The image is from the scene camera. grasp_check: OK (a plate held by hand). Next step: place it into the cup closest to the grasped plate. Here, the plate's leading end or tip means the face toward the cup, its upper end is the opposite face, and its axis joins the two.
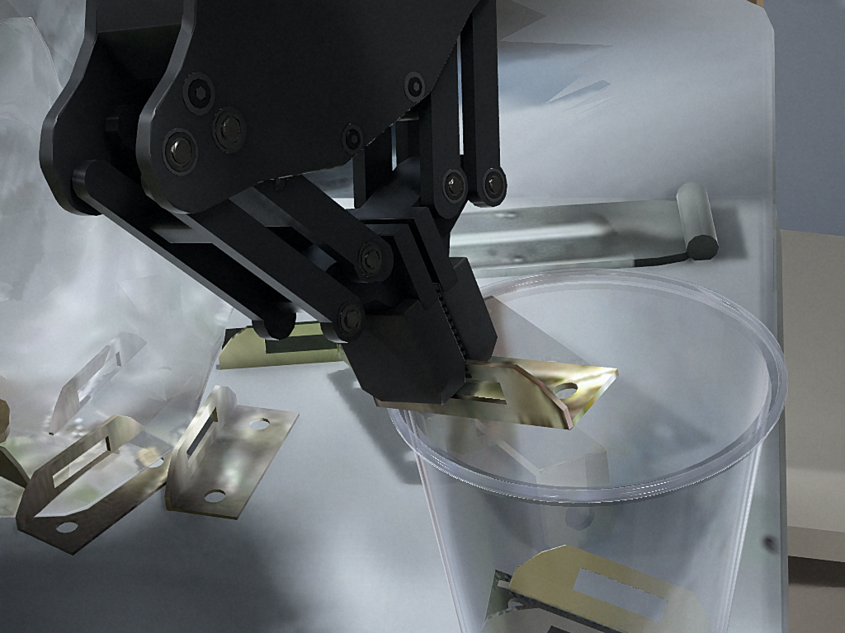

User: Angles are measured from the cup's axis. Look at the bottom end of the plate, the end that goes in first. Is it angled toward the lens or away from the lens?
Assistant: toward
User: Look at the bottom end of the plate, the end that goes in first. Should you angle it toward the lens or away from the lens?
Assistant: away
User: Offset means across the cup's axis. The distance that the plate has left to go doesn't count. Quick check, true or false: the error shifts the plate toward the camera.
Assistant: True
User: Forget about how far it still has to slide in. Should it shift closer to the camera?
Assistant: No
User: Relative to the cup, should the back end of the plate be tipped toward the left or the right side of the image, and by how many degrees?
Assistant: Toward the right side, 13 degrees
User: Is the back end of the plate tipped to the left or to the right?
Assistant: left
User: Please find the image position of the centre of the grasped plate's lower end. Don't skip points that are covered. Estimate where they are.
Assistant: (496, 391)
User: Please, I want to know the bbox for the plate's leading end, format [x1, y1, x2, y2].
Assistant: [376, 355, 619, 431]
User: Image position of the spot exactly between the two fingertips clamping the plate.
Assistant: (450, 407)
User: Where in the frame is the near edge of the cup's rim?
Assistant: (593, 485)
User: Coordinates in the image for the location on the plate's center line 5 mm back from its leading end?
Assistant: (488, 367)
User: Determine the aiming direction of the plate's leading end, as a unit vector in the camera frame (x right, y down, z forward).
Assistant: [0.28, 0.84, 0.47]
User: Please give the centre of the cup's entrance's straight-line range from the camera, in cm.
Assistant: 40.9 cm
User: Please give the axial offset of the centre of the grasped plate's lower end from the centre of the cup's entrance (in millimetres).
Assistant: 6.9
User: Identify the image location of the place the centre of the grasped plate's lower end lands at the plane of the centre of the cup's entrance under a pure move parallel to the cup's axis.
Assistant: (498, 424)
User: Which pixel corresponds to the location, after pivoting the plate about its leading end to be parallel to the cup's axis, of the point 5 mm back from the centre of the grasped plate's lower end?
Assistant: (494, 367)
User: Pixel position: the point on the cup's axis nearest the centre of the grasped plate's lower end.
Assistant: (584, 339)
